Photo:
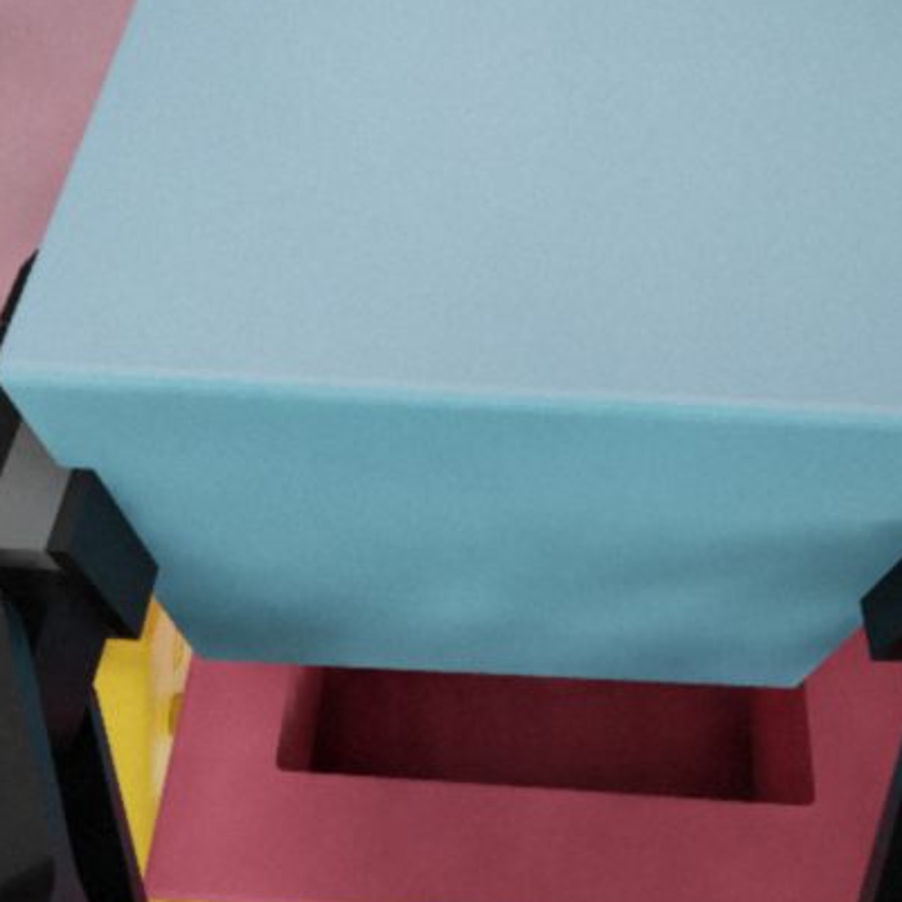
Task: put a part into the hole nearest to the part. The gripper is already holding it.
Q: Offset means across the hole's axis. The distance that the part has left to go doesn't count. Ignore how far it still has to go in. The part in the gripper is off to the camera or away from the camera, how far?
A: Away from the camera, 6.2 mm.
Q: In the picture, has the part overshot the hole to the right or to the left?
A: It has overshot to the left.
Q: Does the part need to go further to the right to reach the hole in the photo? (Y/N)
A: Y
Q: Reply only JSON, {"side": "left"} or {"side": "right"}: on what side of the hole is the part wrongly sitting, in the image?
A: {"side": "left"}
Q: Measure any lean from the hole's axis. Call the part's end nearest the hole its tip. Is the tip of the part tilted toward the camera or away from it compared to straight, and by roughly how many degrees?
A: Toward the camera, 4°
